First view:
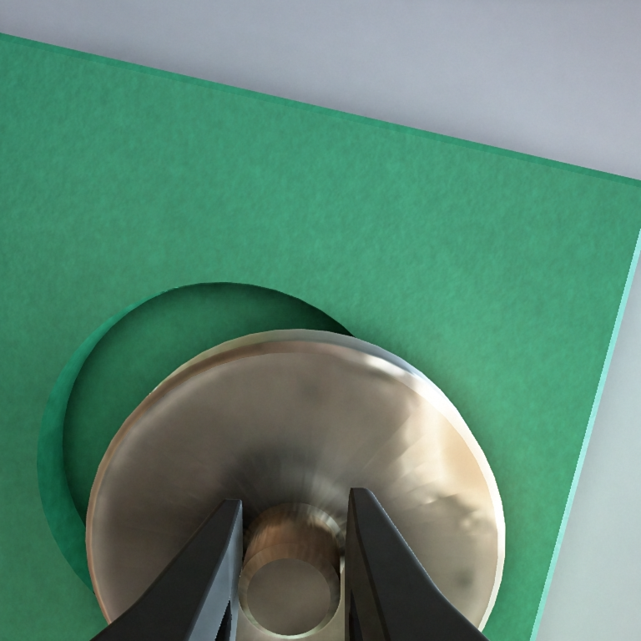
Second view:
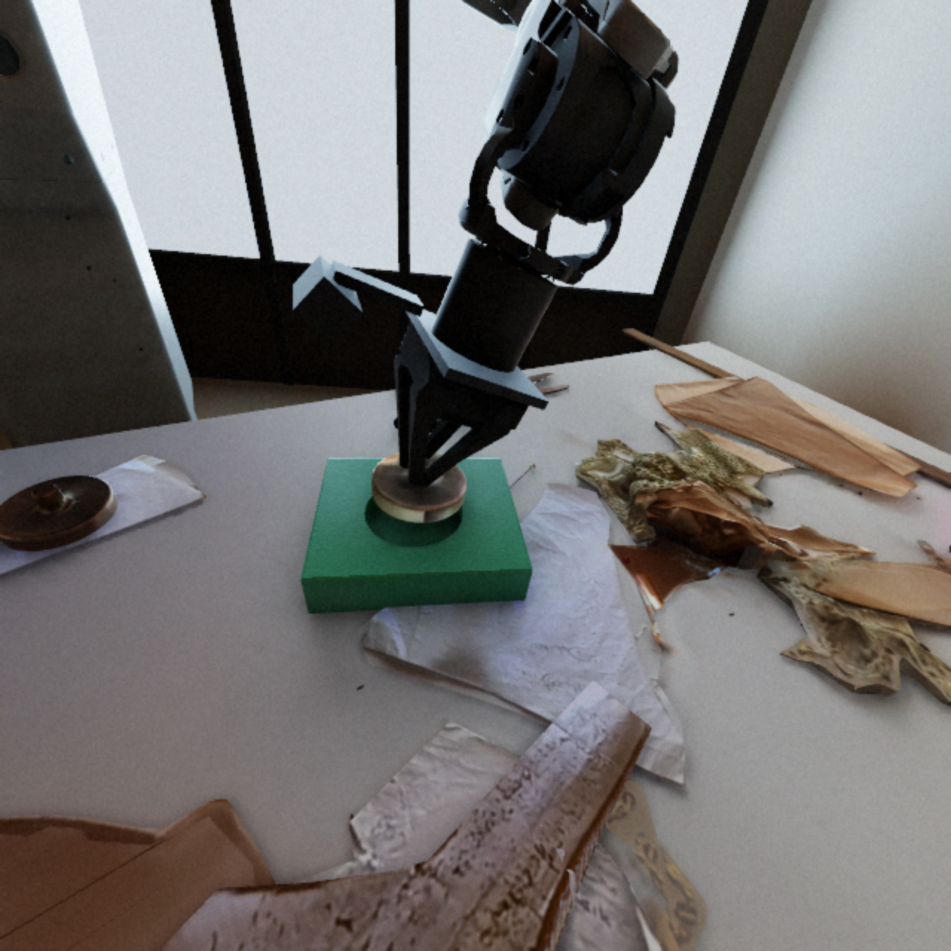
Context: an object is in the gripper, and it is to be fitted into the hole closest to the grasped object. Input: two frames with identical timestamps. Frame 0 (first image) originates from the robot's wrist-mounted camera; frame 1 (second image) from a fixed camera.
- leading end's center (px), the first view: [298, 514]
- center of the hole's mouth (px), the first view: [223, 469]
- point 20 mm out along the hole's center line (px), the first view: [205, 507]
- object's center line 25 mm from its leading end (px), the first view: [289, 588]
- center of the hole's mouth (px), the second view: [414, 510]
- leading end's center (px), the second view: [418, 491]
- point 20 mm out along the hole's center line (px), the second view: [414, 490]
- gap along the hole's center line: 5.3 mm
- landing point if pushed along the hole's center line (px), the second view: [418, 496]
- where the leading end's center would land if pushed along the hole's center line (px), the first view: [299, 504]

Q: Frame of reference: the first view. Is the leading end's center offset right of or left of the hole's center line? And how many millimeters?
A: right, 15.6 mm

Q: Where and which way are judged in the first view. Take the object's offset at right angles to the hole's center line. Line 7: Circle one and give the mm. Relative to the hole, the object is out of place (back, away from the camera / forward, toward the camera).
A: Back, away from the camera, 2.8 mm

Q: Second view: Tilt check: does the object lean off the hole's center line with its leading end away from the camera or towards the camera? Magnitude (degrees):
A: 0°

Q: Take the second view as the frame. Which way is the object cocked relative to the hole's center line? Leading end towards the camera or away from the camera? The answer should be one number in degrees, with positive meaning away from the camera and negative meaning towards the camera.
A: 0
